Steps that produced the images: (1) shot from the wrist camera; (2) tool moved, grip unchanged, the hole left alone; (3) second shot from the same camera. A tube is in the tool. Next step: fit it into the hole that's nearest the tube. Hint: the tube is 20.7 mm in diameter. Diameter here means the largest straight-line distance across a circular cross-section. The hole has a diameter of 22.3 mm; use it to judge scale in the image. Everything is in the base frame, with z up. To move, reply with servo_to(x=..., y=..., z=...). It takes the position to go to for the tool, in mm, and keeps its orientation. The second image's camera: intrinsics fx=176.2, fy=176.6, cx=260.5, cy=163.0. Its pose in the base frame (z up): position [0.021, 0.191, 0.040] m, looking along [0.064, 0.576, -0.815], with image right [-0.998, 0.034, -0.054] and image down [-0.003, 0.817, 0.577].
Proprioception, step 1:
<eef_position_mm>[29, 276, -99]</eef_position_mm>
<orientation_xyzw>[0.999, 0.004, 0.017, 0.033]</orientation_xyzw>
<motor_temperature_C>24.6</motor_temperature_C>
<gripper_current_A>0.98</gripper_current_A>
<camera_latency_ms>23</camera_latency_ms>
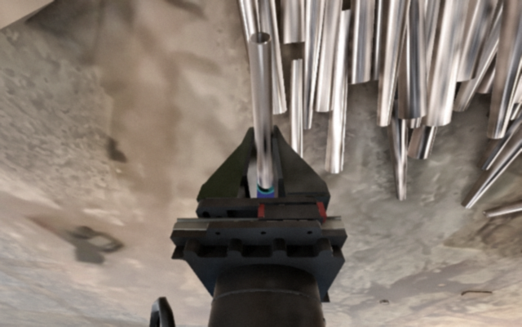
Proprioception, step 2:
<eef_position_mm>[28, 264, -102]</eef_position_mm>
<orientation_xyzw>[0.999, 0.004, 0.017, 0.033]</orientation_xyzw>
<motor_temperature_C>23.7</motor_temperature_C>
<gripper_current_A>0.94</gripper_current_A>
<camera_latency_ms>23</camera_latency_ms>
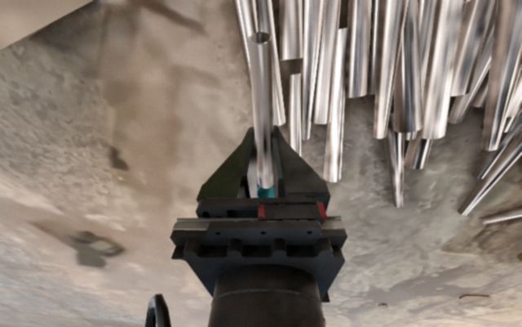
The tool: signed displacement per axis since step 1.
[-1, -12, -3]
